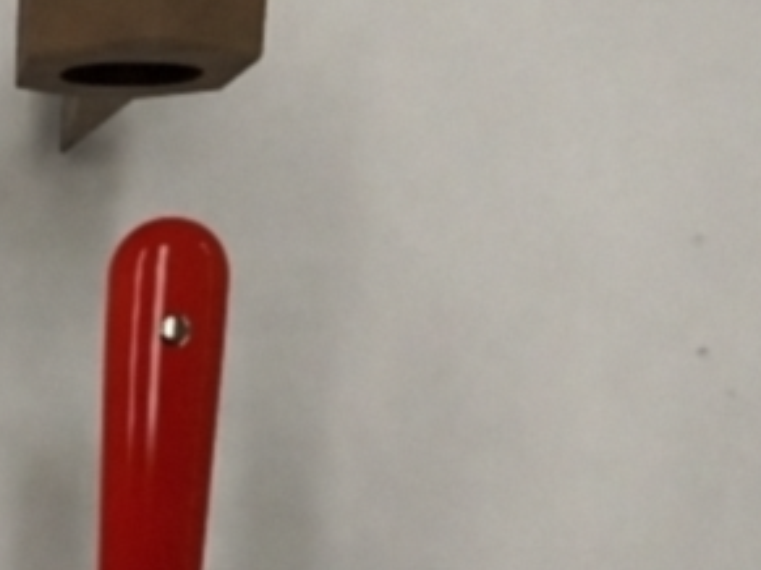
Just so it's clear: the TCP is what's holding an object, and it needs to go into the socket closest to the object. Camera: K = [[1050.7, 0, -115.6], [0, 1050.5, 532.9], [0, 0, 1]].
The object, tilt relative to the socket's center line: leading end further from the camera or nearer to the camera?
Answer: Further
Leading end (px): (171, 217)
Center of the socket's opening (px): (131, 74)
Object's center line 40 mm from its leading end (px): (154, 489)
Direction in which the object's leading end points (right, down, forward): [0.03, -0.99, -0.14]
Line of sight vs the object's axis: 81°
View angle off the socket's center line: 77°
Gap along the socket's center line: 21 mm
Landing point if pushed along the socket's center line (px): (181, 63)
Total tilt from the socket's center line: 3°
